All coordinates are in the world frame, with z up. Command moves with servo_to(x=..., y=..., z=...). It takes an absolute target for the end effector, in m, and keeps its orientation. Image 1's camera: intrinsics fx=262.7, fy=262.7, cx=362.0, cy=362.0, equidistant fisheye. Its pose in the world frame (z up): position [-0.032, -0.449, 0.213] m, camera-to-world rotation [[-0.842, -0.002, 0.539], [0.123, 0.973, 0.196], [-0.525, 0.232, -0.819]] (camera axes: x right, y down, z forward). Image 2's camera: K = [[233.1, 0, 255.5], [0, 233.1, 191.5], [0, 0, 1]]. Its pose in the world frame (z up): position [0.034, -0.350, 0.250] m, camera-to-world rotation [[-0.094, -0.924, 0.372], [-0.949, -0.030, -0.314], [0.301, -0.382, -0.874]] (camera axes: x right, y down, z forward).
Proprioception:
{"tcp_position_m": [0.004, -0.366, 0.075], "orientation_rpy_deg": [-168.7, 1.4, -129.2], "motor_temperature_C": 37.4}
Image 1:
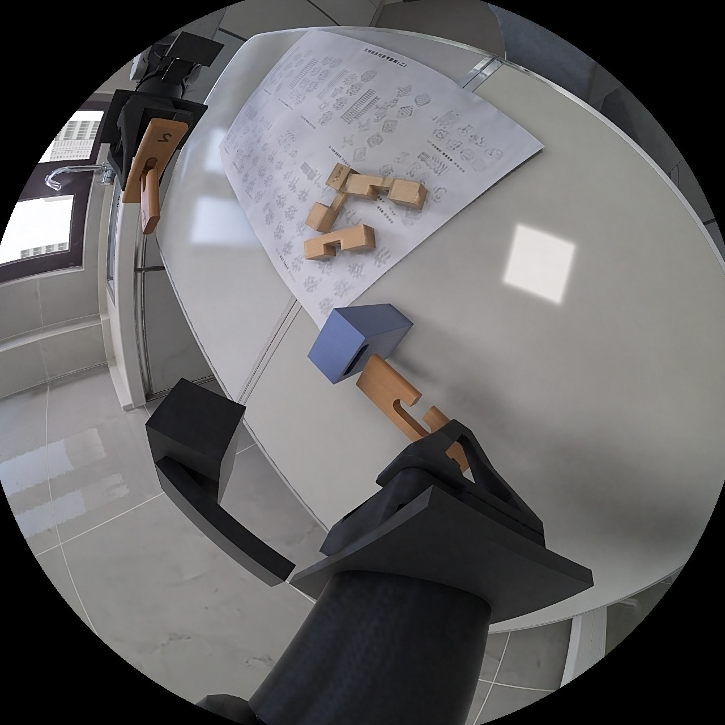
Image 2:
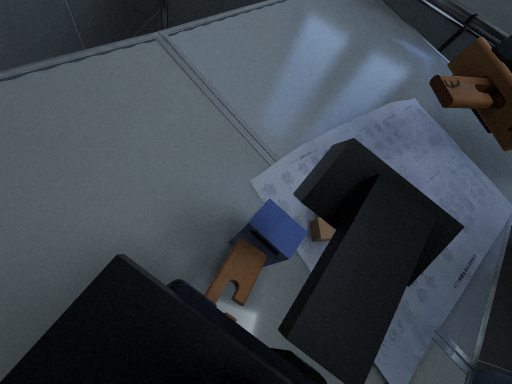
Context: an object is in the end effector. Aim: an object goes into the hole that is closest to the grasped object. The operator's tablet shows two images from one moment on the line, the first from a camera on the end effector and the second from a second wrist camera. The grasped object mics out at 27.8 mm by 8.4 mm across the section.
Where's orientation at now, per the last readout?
[-168.7, 1.4, -129.2]

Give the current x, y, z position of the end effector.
[0.004, -0.366, 0.075]
